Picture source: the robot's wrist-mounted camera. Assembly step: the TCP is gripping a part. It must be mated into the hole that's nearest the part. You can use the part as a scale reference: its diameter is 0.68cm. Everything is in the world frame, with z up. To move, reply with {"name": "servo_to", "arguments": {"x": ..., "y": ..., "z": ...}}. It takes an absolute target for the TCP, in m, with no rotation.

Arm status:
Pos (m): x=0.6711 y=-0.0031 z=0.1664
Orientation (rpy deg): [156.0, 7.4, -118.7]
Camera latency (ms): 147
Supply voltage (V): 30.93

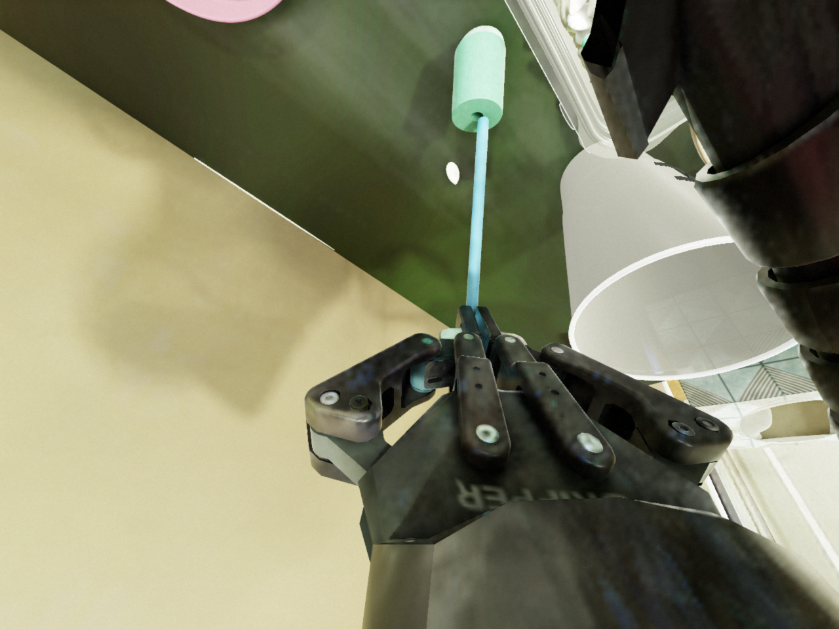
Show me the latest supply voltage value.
30.93 V
